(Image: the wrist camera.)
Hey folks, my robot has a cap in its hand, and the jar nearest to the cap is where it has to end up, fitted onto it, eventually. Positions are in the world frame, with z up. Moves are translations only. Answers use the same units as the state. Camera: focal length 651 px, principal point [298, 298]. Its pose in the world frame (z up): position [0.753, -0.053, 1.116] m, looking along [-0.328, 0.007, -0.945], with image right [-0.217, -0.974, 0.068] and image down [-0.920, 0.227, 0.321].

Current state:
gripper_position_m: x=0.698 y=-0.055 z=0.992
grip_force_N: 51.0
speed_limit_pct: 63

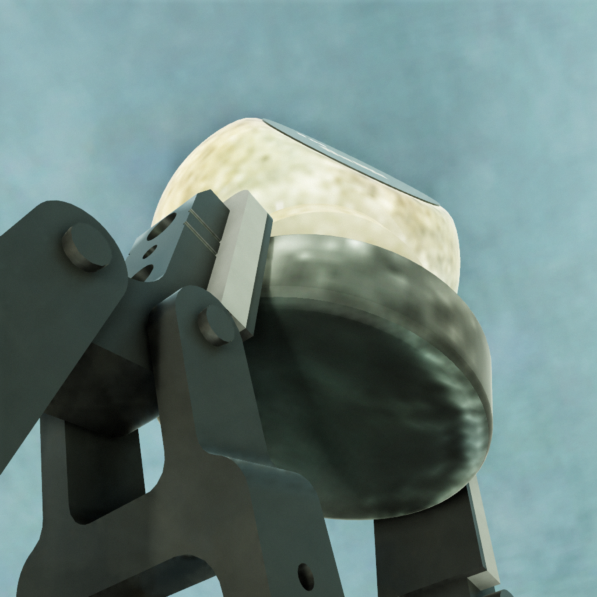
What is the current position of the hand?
x=0.698 y=-0.055 z=0.992

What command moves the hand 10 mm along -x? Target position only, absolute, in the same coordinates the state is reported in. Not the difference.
x=0.688 y=-0.055 z=0.992

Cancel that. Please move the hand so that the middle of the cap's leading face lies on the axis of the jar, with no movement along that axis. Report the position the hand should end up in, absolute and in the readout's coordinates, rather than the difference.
x=0.698 y=-0.056 z=0.992
